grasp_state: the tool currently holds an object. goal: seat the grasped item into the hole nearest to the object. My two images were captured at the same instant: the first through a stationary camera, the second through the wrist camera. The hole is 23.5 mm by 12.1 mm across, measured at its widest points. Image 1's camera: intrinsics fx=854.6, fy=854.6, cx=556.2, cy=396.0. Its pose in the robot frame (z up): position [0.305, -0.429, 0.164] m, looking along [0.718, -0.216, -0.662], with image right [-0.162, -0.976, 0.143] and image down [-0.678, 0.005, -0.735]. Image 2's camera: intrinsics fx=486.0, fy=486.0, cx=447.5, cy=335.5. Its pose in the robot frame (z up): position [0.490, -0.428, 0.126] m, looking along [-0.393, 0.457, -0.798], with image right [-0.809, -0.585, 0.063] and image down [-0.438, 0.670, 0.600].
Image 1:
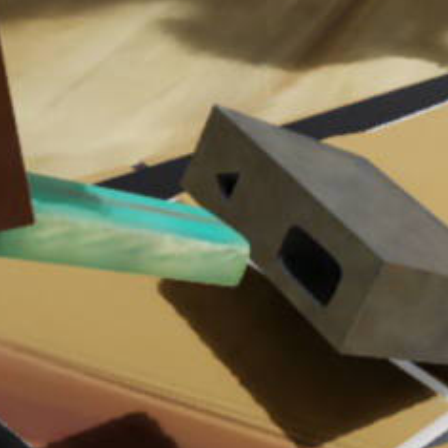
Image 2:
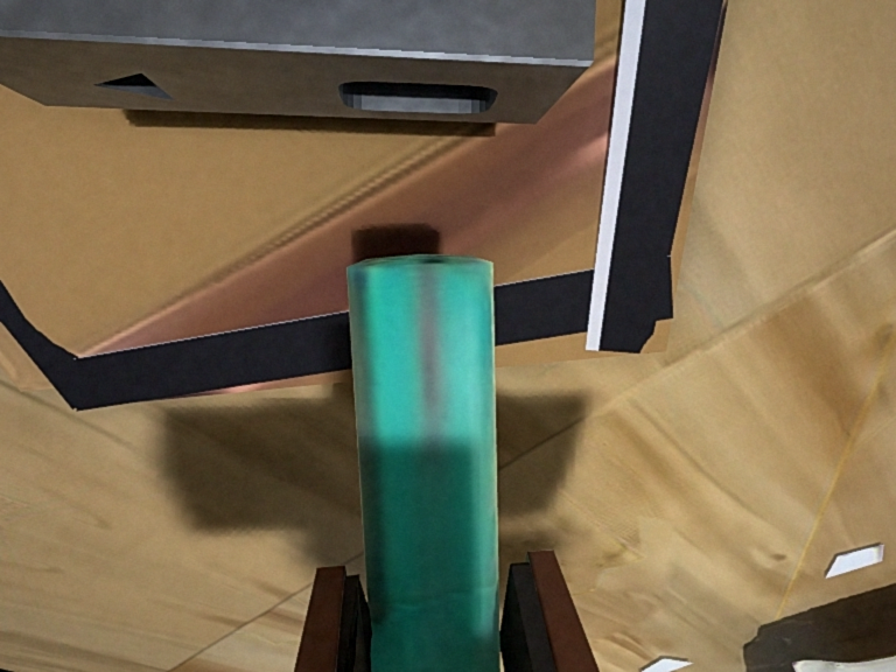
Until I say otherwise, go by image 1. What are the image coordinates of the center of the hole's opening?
(308,265)

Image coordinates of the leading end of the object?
(222,247)

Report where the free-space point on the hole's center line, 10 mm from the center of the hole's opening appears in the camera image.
(273,258)

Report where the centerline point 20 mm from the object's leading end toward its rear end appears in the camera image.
(132,232)

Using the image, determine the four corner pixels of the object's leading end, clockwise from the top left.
(202,204), (258,245), (242,291), (188,249)

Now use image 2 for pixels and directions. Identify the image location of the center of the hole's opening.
(418,98)

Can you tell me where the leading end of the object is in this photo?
(420,254)

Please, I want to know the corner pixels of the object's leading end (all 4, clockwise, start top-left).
(345,255), (491,251), (486,252), (358,256)

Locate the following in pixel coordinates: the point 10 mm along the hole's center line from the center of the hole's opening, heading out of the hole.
(418,166)

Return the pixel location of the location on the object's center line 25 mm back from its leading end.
(426,407)

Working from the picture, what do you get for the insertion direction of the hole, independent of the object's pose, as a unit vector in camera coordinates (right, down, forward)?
[0.00, -0.99, -0.12]

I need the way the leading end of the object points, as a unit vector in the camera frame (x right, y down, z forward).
[-0.03, -0.99, -0.15]

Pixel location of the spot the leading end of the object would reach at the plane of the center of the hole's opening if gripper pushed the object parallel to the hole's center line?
(419,98)

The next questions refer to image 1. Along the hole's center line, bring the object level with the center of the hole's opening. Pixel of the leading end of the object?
(309,265)

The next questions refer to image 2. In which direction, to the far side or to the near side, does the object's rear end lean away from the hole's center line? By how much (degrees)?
1° to the far side

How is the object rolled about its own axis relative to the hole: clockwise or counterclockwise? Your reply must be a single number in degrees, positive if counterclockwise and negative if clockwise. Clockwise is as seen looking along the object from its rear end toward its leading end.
6

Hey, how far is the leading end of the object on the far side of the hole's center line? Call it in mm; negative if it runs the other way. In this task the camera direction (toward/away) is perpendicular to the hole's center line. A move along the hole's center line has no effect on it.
-0.3

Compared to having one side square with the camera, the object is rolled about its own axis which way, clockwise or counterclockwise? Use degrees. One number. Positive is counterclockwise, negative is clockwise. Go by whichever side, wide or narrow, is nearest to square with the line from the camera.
3

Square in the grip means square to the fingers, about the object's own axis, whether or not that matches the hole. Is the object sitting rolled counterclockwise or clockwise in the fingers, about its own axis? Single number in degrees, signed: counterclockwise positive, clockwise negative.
5

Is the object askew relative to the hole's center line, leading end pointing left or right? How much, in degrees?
2° left

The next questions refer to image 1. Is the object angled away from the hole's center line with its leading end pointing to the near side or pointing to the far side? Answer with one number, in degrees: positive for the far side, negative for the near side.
1

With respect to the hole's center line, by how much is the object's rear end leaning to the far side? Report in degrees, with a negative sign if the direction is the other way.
-1
